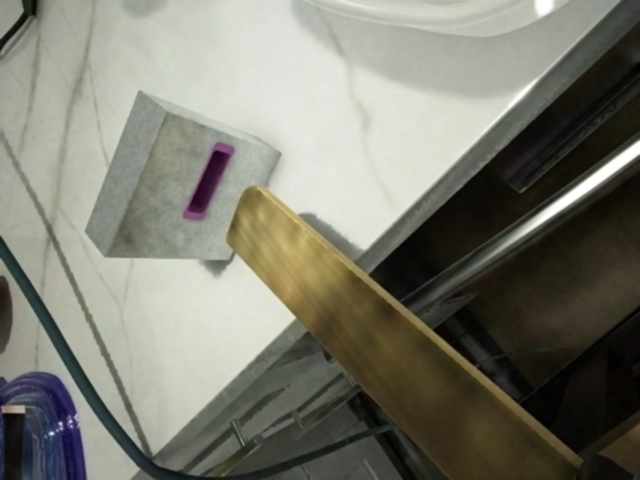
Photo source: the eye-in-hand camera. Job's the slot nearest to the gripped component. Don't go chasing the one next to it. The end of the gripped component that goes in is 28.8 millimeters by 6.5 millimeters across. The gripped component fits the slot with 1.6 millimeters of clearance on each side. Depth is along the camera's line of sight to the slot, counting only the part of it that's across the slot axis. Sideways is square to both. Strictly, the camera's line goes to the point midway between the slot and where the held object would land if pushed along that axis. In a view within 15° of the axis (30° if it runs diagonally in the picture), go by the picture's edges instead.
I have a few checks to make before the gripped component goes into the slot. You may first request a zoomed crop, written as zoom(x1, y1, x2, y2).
zoom(150, 110, 450, 410)
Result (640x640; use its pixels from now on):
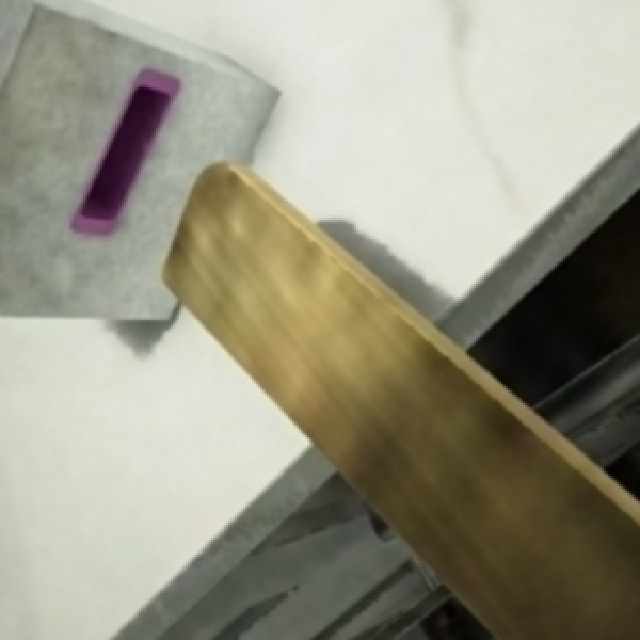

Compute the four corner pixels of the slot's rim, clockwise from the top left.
(138, 84), (172, 94), (113, 221), (78, 216)

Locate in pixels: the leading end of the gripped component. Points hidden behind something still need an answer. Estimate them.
(193, 212)

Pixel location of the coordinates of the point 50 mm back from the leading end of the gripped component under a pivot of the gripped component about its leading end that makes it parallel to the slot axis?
(367, 356)

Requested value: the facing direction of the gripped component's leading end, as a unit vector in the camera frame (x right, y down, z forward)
[-0.55, -0.47, 0.69]

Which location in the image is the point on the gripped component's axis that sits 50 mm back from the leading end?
(322, 343)

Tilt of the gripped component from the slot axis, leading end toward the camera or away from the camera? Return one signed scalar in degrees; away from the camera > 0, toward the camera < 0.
15

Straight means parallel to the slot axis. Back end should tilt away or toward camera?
away

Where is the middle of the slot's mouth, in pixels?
(125, 155)

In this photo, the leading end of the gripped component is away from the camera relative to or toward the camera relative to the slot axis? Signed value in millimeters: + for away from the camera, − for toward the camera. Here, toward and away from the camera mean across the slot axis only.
-2.4

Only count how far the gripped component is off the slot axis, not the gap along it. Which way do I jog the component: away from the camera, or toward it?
away

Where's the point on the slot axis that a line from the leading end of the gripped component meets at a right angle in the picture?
(200, 217)

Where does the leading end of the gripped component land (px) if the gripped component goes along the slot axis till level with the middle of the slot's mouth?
(118, 150)

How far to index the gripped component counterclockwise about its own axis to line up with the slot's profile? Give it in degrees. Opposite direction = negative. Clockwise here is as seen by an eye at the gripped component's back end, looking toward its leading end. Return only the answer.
-2

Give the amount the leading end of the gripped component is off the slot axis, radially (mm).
2.4 mm
